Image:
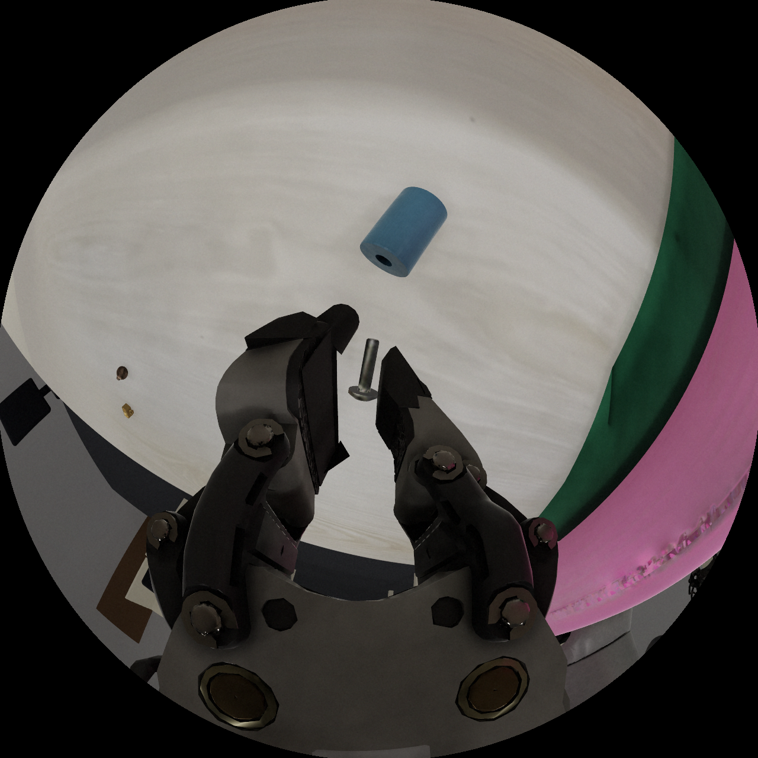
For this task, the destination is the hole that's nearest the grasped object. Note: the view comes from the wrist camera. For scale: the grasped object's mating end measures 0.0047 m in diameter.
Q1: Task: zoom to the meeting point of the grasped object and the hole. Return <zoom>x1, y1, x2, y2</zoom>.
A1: <zoom>250, 220, 490, 460</zoom>
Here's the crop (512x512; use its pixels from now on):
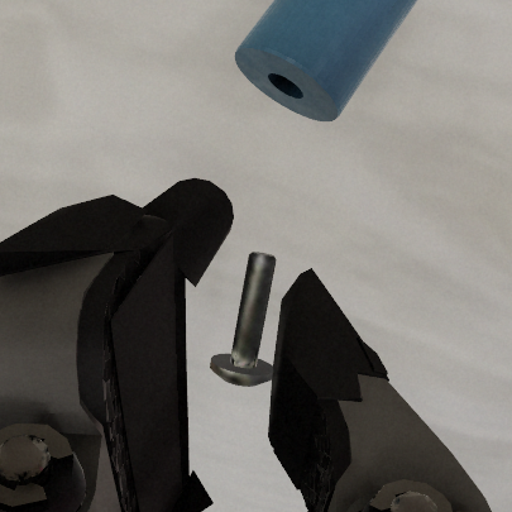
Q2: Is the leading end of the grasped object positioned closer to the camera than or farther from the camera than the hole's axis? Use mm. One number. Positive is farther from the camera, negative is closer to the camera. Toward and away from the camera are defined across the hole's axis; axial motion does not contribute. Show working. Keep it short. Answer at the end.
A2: Leading end at (263, 253), hole at (285, 86)
Gap along the axis ≈ 23.8 mm
Pushed straight in, it lands at (335, 141)
Its miss has a component of 19.5 px farther from the camera
Scale that way ≈ 1.91 px/mm
Offset = 19.5 / 1.91 = 10.2 mm
=> 10.2
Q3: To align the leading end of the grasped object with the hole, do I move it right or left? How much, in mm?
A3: Left, 12.0 mm
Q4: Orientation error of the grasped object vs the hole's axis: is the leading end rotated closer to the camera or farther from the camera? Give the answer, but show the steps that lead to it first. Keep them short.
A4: If it were straight, the grasped object would be seen about 86° from end-on
It's seen about 96° from end-on
Its tail end leans 96 - 86 = 10° farther from the camera, so its leading end points closer to the camera
=> Closer
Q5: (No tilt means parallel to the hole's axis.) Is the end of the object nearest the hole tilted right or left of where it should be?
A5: left
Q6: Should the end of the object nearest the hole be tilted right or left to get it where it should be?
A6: right
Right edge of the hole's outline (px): (303, 97)
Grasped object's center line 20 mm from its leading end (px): (242, 364)
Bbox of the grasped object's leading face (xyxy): [249, 251, 277, 256]
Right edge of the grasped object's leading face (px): (277, 256)
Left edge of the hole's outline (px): (267, 75)
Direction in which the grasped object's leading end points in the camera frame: [0.19, -0.95, -0.24]
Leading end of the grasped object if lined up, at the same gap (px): (202, 210)
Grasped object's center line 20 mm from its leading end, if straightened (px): (201, 353)
